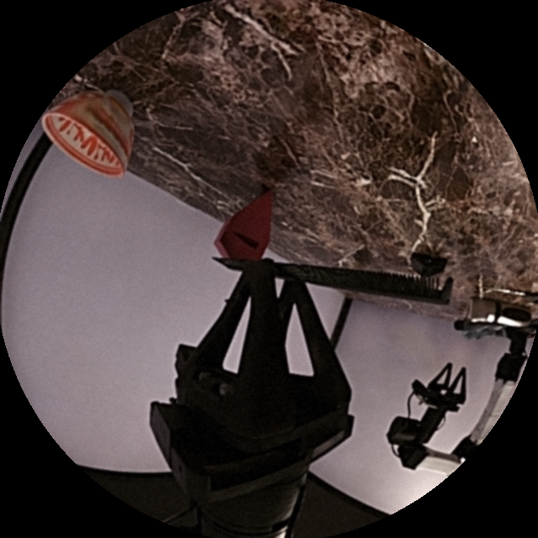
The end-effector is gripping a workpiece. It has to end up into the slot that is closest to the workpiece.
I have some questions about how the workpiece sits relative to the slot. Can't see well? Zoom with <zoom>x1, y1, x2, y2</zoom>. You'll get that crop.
<zoom>170, 210, 280, 320</zoom>
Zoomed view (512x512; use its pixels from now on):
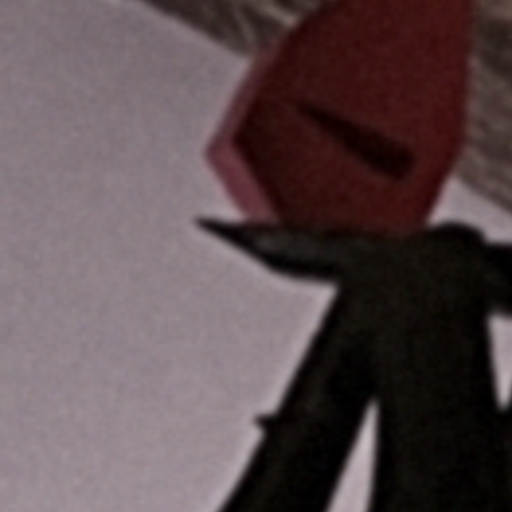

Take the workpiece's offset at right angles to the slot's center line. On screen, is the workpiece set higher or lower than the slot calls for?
lower

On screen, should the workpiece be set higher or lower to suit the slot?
higher

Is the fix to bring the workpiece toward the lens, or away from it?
Away from the lens, 29 mm.

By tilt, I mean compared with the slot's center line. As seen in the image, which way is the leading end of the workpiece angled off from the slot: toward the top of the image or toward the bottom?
top

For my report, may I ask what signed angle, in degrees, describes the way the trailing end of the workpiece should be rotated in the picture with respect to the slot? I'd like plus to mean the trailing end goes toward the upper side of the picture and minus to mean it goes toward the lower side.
+3.7°

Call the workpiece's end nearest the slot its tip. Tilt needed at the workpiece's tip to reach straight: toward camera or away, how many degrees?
Away, 9.0°

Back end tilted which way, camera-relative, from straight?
Away from the camera.

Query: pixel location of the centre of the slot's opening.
(355, 137)

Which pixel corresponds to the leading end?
(244, 246)

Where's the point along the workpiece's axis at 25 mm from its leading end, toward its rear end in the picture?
(296, 252)

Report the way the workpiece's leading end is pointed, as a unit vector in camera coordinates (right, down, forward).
[-0.59, -0.07, 0.80]

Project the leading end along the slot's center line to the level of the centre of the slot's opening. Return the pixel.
(242, 246)

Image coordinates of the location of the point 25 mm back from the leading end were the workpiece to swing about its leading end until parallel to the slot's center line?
(275, 248)
